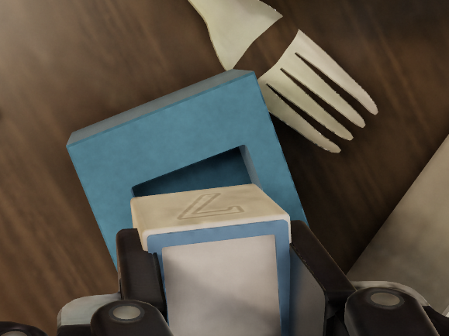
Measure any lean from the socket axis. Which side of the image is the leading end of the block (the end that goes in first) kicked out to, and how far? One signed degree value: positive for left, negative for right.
3°
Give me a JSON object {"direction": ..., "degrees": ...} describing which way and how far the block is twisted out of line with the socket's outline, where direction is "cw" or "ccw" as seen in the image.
{"direction": "cw", "degrees": 15}
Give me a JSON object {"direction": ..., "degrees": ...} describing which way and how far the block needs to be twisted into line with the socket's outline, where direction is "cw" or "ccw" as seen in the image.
{"direction": "ccw", "degrees": 15}
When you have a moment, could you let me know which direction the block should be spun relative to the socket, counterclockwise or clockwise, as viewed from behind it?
Counterclockwise
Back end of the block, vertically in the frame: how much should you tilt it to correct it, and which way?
3°, up
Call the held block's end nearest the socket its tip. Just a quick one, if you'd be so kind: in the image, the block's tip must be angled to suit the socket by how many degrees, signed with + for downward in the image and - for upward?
+3°
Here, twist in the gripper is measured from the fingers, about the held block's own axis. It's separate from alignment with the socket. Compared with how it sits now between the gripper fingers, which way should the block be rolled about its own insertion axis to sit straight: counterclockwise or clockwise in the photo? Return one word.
clockwise
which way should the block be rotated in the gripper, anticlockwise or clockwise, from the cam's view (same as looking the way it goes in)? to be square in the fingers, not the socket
clockwise
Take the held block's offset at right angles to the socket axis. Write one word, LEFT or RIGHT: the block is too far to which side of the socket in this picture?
LEFT
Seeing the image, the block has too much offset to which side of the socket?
The left
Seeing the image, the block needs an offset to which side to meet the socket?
The right
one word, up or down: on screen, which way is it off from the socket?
down
